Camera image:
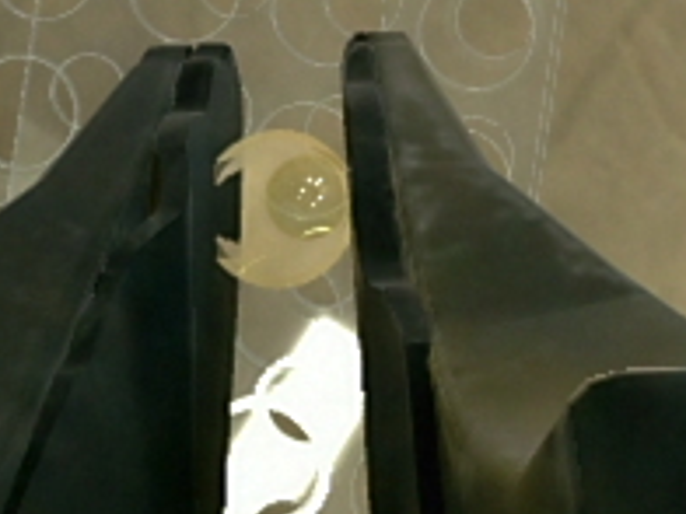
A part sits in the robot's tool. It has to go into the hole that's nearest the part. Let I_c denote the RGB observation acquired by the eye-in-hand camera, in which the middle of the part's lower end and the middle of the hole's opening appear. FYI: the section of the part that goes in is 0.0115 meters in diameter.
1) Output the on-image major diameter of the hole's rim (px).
113 px
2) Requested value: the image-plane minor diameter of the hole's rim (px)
109 px
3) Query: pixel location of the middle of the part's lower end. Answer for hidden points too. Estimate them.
[308, 196]
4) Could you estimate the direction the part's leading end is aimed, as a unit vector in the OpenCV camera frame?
[-0.03, 0.18, 0.98]
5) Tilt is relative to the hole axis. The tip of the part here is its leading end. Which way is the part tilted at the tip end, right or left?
Left
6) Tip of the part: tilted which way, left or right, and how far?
9° to the left
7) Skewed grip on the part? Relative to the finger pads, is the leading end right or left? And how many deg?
0°
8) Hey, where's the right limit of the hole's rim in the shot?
[361, 161]
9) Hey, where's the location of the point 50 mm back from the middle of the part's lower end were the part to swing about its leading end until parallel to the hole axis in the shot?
[203, 282]
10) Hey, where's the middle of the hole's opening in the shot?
[305, 160]
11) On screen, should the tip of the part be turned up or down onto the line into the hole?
up
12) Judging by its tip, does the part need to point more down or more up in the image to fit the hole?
up
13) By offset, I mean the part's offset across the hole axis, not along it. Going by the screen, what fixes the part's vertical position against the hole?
Bring it higher
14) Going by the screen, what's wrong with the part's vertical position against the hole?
It's low
